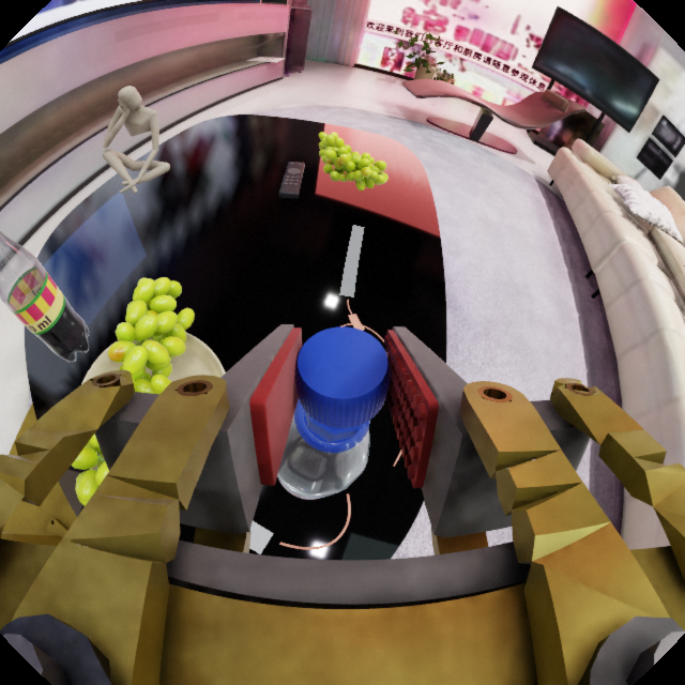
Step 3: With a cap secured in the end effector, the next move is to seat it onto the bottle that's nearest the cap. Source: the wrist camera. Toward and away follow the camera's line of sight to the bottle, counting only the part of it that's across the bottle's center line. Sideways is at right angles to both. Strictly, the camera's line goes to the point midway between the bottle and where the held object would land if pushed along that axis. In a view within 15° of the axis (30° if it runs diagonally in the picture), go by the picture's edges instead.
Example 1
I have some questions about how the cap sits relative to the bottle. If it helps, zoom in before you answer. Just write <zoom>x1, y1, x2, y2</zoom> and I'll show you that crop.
<zoom>270, 290, 430, 450</zoom>
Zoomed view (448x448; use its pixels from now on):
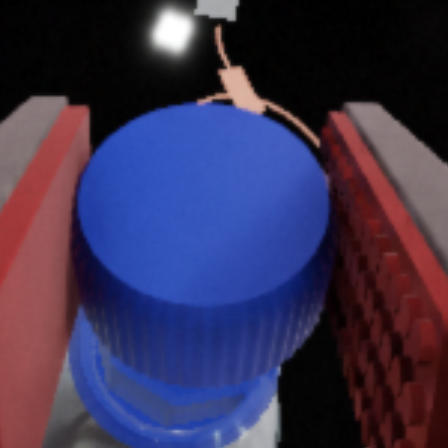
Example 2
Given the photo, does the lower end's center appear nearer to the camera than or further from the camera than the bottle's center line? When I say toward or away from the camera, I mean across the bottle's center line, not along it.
Further
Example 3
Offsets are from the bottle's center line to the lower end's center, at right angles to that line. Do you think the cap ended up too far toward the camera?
No
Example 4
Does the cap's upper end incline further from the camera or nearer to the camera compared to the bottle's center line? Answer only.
Further
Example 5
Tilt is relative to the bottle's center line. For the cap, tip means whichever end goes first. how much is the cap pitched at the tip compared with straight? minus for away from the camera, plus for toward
+7°
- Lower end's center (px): (202, 275)
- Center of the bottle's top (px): (191, 315)
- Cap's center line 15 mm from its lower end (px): (203, 201)
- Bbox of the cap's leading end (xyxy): [78, 178, 325, 388]
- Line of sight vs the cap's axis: 32°
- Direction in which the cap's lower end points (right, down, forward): [-0.01, 0.65, 0.76]
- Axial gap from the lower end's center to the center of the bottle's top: 10 mm
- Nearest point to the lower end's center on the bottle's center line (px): (203, 288)
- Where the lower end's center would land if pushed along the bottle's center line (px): (190, 302)
